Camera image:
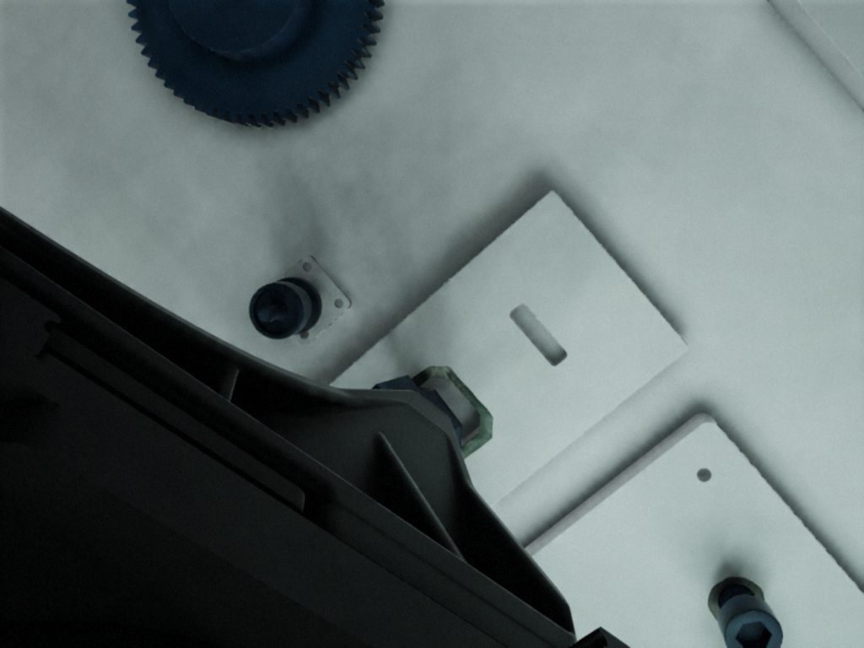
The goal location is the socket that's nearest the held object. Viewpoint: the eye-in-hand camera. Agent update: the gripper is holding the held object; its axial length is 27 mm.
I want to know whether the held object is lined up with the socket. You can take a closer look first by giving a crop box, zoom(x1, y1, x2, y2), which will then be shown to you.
zoom(340, 340, 510, 510)
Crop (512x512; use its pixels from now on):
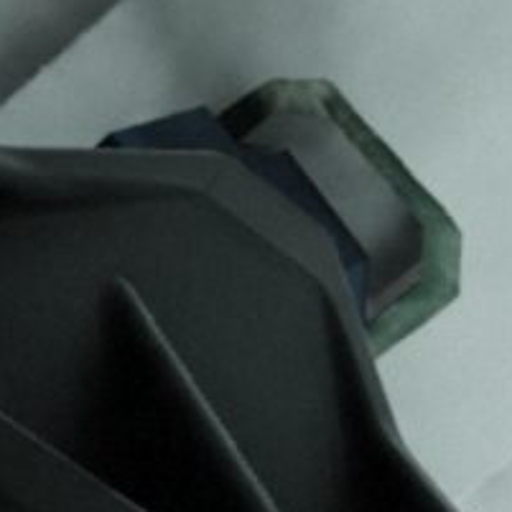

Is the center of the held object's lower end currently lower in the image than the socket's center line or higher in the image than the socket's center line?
lower

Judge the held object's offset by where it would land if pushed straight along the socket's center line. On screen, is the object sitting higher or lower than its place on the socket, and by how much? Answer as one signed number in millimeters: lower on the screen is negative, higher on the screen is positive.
-1.3 mm

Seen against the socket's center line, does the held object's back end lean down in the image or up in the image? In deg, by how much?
2° up

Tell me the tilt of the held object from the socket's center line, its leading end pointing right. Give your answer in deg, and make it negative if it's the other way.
16

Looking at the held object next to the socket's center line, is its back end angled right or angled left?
left

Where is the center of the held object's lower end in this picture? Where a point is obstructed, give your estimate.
(290, 235)

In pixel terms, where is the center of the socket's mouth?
(332, 209)

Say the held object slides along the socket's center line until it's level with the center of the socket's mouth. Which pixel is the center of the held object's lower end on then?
(296, 223)

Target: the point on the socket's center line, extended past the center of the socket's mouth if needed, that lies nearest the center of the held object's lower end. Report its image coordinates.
(325, 221)

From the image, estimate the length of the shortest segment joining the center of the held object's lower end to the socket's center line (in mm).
3.2
